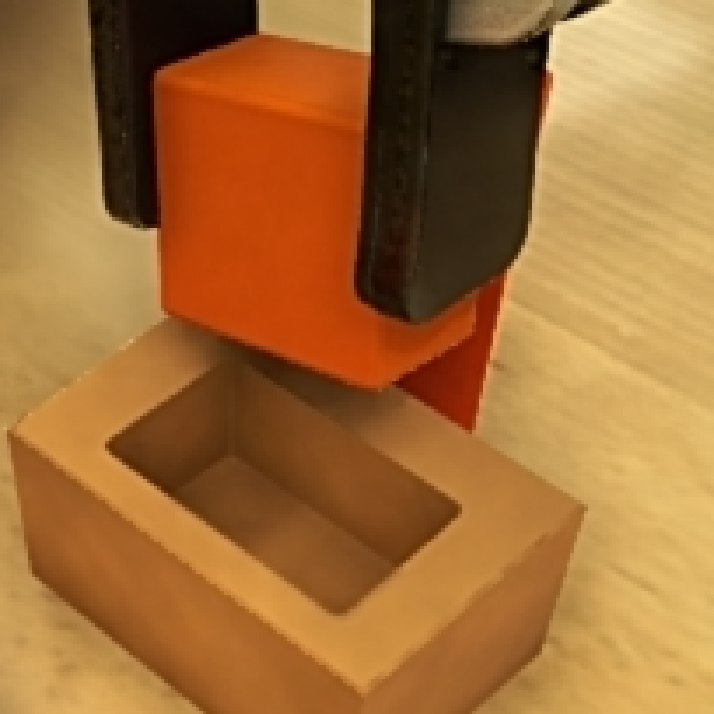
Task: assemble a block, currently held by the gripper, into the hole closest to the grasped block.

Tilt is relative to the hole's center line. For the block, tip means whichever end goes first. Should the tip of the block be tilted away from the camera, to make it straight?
Yes
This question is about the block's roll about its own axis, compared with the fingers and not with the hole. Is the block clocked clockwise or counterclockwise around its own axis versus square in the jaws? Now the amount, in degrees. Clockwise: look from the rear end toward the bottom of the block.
clockwise, 0.7°
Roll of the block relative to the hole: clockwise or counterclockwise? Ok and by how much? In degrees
clockwise, 0.3°
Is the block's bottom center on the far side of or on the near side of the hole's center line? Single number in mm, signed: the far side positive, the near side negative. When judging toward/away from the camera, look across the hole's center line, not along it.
+18.3
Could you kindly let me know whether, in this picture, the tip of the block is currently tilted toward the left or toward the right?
The tip is tilted toward the right.
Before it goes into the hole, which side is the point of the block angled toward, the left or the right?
It's angled toward the right.
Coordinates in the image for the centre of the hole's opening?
[280, 477]
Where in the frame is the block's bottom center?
[312, 326]
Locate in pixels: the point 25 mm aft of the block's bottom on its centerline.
[315, 103]
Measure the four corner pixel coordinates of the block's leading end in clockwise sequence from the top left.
[157, 315], [260, 265], [480, 338], [374, 398]
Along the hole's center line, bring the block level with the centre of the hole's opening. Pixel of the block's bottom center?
[309, 376]
